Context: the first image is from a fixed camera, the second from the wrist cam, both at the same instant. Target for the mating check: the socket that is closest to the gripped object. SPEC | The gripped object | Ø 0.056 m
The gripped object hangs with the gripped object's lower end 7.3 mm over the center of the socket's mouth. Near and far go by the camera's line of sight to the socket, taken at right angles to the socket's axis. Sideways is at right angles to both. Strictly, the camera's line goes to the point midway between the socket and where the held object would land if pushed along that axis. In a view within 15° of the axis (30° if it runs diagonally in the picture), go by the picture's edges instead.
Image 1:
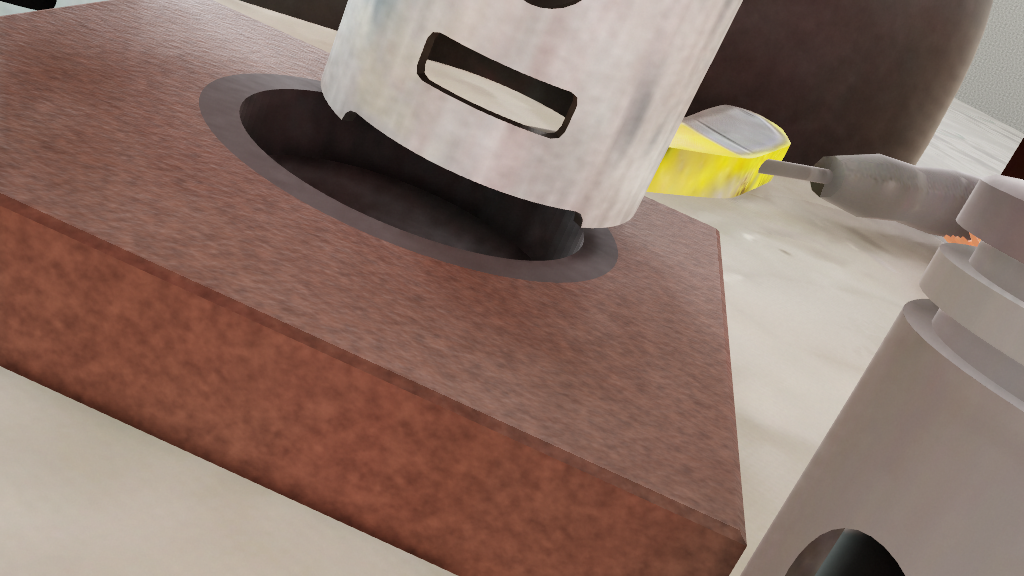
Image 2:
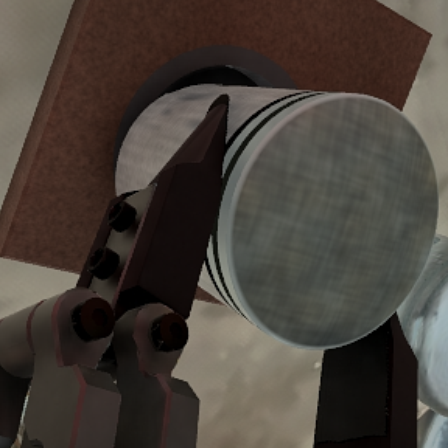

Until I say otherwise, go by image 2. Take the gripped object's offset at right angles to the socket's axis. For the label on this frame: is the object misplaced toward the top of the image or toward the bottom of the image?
Bottom
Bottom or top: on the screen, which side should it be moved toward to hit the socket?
top
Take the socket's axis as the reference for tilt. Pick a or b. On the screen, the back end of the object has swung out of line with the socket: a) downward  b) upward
b
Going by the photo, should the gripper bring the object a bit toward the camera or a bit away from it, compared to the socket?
A bit away from the camera, 6.7 mm.
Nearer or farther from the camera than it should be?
nearer
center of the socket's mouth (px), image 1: (418, 168)
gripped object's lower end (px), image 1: (483, 138)
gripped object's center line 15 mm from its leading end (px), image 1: (518, 55)
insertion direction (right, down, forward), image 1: [-0.38, 0.85, 0.36]
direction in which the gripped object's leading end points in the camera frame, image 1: [-0.38, 0.82, 0.41]
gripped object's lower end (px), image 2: (204, 176)
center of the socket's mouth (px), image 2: (221, 158)
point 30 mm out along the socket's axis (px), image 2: (268, 178)
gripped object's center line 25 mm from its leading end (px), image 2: (243, 190)
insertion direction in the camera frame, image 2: [-0.47, -0.24, 0.85]
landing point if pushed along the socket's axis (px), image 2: (194, 171)
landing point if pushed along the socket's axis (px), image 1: (467, 177)
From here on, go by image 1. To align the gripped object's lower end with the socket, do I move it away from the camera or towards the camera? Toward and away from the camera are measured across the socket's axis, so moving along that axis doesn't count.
towards
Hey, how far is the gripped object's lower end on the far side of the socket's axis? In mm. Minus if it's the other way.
5.9
